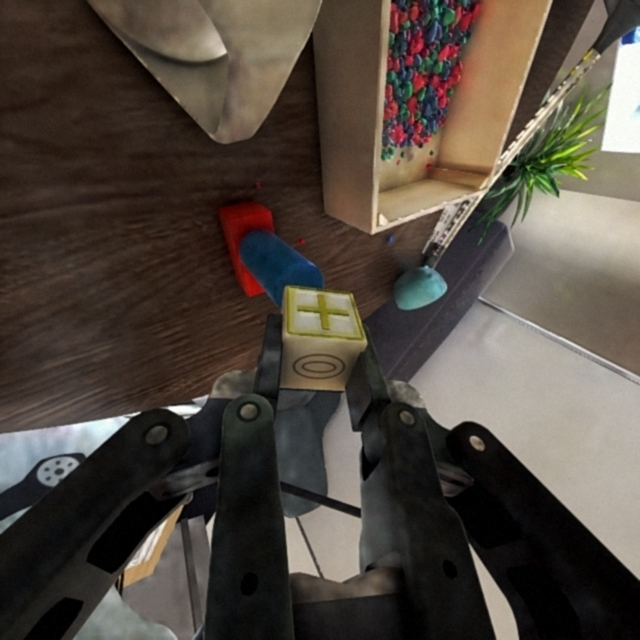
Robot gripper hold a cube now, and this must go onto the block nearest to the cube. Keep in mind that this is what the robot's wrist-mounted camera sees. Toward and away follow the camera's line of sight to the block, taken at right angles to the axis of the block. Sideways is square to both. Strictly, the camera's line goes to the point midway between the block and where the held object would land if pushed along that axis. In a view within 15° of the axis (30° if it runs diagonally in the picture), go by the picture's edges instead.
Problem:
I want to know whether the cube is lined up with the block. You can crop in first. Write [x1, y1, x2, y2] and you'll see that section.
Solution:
[200, 200, 420, 420]
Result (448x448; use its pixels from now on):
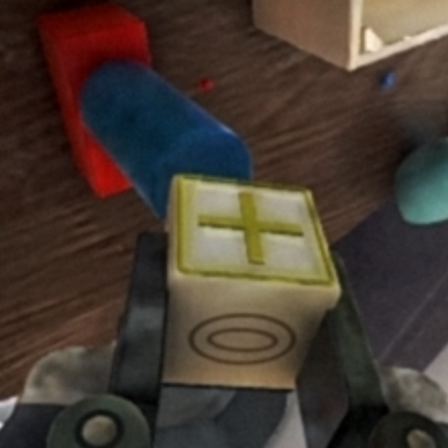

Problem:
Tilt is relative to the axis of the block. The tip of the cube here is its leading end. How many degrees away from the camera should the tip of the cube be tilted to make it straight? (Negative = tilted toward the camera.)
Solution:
-15°

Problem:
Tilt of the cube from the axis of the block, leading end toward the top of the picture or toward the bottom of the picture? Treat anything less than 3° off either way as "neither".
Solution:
Up

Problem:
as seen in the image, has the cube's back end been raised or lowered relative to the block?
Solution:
it's been lowered.

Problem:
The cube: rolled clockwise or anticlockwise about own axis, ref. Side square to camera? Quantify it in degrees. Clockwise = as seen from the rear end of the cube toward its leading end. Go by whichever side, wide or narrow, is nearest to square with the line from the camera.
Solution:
14° clockwise

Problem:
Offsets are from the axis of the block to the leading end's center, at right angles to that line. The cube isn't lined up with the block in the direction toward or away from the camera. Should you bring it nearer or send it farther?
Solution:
Farther

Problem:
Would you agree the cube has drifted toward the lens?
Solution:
Yes
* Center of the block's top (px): (205,184)
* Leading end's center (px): (230,234)
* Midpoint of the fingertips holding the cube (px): (234,274)
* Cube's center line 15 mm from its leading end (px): (233,280)
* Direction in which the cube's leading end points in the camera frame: [-0.07, -0.65, 0.76]
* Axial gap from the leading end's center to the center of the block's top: 2.1 cm
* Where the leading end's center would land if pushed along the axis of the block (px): (187,190)
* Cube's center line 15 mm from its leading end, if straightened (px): (267,272)
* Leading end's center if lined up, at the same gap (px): (249,227)
